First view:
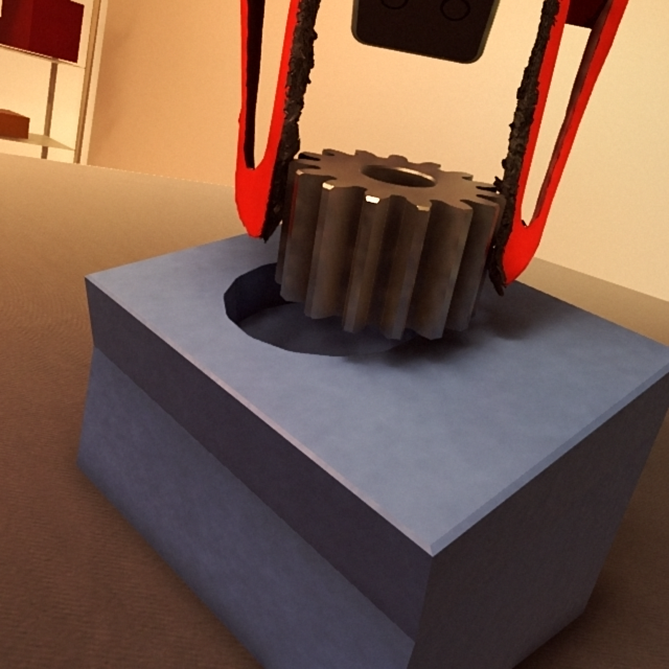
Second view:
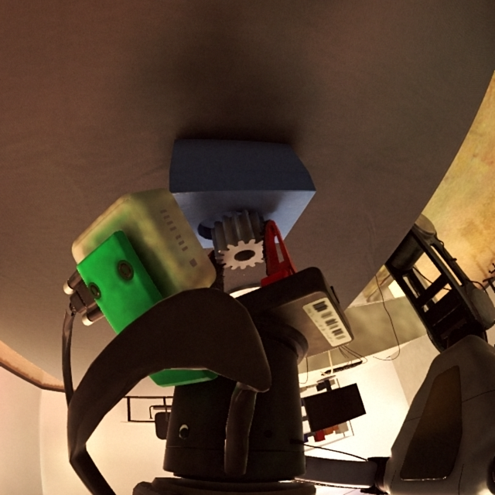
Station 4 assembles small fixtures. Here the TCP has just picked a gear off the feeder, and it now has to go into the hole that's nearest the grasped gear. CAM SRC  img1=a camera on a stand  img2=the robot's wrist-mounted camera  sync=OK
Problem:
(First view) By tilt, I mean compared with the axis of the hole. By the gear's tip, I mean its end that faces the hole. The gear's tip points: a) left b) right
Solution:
a
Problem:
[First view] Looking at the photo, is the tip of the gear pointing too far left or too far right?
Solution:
It's pointing too far left.
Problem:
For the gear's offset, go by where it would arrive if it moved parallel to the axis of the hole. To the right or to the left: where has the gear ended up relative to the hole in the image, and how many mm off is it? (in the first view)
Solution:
To the right, 10.2 mm
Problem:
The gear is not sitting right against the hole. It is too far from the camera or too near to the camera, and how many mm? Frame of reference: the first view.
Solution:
Too near to the camera, by 2.4 mm.
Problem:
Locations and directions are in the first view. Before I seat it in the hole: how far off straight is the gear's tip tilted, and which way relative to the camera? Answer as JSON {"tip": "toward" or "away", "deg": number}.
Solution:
{"tip": "toward", "deg": 5}
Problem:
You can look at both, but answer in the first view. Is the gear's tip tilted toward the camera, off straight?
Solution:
Yes.
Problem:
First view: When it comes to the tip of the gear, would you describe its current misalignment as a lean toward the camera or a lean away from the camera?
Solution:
Toward
